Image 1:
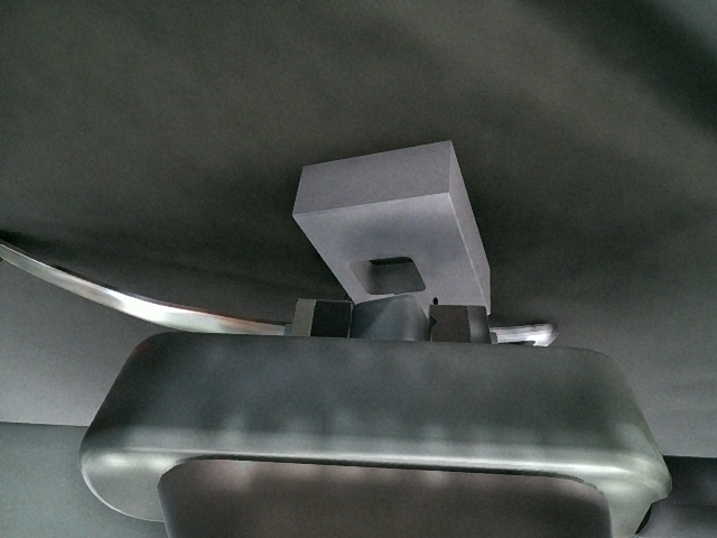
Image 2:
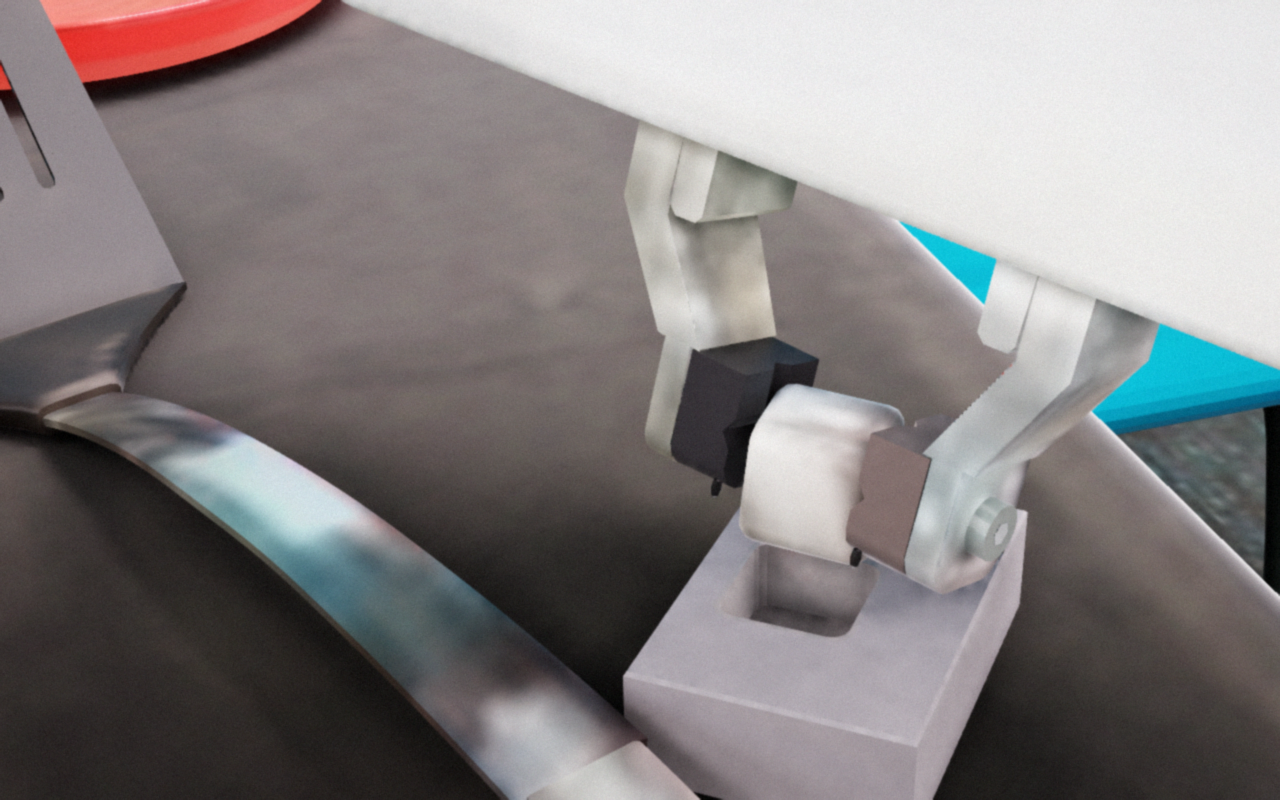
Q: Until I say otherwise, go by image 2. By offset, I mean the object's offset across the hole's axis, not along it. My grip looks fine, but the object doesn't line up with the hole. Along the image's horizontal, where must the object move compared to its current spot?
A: To the left of it.
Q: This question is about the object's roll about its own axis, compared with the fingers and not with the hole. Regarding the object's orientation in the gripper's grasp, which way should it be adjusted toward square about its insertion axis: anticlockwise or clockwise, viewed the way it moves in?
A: Clockwise
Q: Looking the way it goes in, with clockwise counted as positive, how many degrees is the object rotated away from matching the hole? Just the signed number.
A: -4
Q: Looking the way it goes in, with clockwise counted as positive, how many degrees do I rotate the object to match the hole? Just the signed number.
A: +4
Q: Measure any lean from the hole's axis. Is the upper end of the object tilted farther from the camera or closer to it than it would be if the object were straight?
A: farther
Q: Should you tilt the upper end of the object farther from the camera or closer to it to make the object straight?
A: closer
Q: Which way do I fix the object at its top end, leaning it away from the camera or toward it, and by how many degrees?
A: Toward the camera, 3°
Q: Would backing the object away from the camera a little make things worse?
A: No
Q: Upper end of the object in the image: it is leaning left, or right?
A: right
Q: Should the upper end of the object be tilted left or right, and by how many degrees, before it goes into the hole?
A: Left, 6 degrees
